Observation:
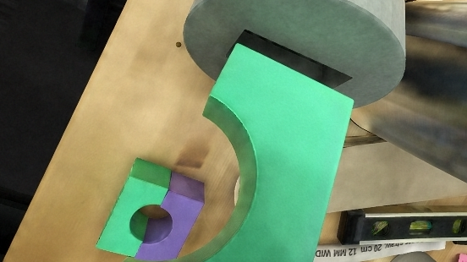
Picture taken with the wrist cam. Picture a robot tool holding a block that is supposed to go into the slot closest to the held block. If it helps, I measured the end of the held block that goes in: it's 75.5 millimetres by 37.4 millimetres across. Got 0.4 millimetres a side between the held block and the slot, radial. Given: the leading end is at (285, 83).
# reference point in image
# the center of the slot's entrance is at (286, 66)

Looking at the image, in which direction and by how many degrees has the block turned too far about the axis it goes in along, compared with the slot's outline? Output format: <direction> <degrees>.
counterclockwise 8
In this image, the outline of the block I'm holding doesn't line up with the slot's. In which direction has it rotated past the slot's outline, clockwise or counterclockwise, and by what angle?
Counterclockwise, 8°.
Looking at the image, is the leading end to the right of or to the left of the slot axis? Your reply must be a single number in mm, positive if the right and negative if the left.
1.3
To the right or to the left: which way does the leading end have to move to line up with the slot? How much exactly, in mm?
Left, 1.3 mm
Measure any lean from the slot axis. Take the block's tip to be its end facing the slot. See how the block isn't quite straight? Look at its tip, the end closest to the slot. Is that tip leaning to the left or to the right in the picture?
Right
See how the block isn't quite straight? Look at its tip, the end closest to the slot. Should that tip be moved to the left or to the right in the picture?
Left
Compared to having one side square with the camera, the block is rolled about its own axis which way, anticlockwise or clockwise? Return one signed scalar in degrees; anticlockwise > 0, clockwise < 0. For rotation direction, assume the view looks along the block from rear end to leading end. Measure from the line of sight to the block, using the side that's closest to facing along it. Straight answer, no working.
-10
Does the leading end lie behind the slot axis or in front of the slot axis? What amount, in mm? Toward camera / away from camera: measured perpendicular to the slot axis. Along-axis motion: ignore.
In front, 4.2 mm
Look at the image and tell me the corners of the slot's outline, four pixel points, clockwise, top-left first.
(244, 28), (353, 77), (319, 96), (224, 56)
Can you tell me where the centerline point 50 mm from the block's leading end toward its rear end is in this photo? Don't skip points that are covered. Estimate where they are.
(256, 158)
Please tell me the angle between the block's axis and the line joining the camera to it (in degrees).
61°
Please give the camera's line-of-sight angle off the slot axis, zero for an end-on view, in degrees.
59°
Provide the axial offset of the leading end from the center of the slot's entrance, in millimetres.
14.4 mm
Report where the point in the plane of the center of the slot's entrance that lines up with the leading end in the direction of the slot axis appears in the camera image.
(289, 63)
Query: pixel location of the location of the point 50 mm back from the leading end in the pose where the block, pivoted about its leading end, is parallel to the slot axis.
(269, 162)
